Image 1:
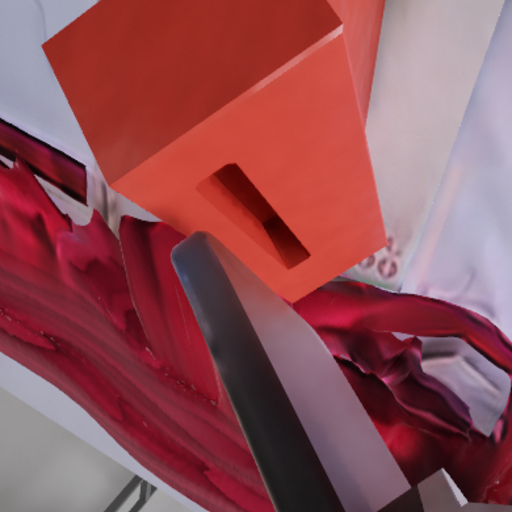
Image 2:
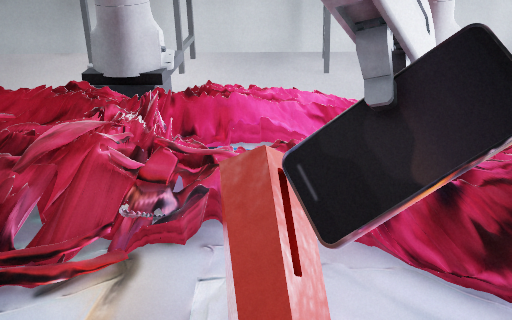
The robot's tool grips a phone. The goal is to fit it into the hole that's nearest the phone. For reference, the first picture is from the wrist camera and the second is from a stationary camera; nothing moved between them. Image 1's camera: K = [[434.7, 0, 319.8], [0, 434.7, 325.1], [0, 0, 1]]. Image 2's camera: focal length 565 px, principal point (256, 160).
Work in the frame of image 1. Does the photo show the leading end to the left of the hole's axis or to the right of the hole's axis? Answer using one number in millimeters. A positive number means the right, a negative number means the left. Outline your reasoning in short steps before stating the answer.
Leading end at (256, 294), hole at (268, 230)
Gap along the axis ≈ 18.3 mm
Pushed straight in, it lands at (230, 247)
Its miss has a component of 40.6 px to the left
Scale that way ≈ 3.09 px/mm
Offset = 40.6 / 3.09 = 13.1 mm
=> -13.1

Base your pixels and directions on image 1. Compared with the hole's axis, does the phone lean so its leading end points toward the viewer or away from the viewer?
away

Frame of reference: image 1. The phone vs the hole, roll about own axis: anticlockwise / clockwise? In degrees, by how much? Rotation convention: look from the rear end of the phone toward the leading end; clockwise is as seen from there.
anticlockwise, 1°
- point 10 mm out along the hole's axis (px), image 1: (282, 255)
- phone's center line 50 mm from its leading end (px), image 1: (332, 431)
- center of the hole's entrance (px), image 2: (289, 220)
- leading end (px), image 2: (302, 205)
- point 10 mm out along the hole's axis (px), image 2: (301, 217)
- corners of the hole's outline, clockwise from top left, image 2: (277, 166), (285, 170), (302, 277), (294, 276)
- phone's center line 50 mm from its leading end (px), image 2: (363, 165)
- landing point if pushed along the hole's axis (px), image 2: (279, 212)
